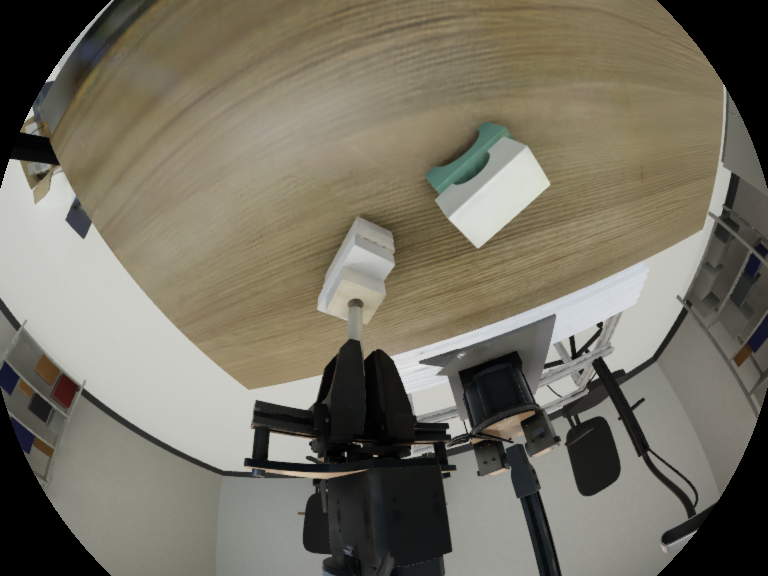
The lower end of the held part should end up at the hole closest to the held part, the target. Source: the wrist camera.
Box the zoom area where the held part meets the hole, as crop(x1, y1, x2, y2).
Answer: crop(300, 260, 400, 360)
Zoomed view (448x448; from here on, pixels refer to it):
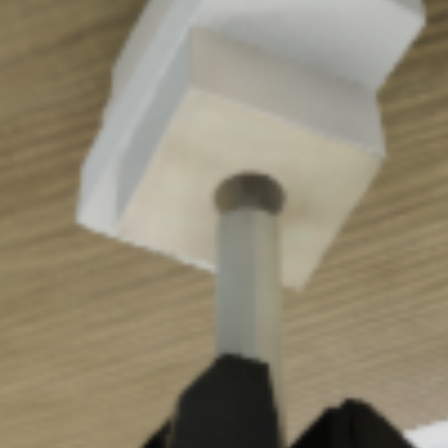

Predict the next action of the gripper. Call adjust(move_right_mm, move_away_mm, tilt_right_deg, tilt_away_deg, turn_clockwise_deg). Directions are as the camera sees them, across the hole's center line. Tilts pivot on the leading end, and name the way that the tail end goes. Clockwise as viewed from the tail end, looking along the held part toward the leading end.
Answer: adjust(0.3, -1.7, 1, -7, 0)
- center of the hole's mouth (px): (249, 199)
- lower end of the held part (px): (248, 228)
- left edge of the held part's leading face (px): (216, 228)
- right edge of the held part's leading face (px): (279, 227)
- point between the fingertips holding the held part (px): (259, 422)
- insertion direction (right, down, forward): [-0.10, -0.63, 0.77]
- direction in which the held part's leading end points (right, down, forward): [-0.07, -0.72, 0.69]
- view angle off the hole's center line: 43°
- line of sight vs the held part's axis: 51°
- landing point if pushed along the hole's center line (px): (247, 208)
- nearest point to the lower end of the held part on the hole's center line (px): (250, 219)
